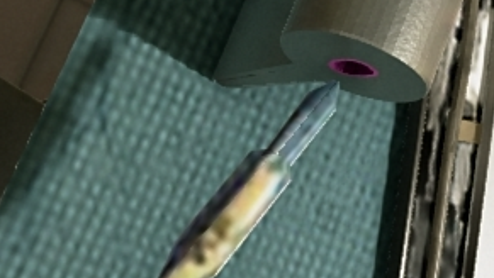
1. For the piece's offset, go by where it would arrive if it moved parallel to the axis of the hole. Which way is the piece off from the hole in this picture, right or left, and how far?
Left, 2 mm
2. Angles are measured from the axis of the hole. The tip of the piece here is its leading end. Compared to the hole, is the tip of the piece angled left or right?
Right.
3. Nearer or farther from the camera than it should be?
farther
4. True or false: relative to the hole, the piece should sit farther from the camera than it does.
False
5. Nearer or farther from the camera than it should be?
farther
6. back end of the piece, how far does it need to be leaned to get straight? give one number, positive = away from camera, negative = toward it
-2.8°
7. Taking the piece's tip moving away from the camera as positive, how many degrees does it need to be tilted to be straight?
2.8°
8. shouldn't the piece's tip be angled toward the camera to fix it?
no
